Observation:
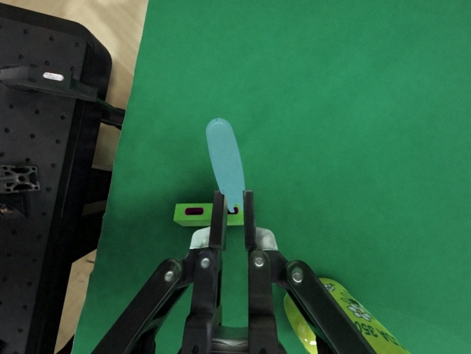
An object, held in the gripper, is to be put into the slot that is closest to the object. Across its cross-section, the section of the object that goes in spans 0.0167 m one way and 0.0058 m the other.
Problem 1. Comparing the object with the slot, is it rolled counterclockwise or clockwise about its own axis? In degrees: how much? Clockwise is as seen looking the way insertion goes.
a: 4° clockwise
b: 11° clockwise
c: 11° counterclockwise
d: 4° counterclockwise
c
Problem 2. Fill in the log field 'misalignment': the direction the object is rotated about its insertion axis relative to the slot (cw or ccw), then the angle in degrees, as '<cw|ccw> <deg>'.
ccw 11
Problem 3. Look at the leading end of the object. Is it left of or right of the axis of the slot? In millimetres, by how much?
right, 8 mm
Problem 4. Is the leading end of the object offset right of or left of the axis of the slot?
right
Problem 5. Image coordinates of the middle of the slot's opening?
(229, 210)
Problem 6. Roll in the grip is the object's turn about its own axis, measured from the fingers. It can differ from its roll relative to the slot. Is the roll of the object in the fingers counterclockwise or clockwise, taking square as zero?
counterclockwise
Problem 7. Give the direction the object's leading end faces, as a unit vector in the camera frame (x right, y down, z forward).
[0.07, 0.44, 0.89]
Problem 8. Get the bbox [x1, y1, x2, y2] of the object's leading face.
[229, 204, 245, 212]
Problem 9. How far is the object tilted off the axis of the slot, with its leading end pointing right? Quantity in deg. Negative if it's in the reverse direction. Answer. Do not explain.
+5
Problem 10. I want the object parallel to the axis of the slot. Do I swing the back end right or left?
right
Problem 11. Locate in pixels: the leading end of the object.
(237, 208)
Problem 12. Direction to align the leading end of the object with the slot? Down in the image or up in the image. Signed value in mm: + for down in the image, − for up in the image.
-1
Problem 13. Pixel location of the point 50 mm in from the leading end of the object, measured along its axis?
(233, 190)
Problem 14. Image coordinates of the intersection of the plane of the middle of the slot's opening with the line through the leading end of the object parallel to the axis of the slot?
(237, 211)
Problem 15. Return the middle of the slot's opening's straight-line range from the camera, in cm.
16.4 cm
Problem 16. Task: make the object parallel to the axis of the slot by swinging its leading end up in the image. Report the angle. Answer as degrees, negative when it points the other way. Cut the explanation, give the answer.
-1
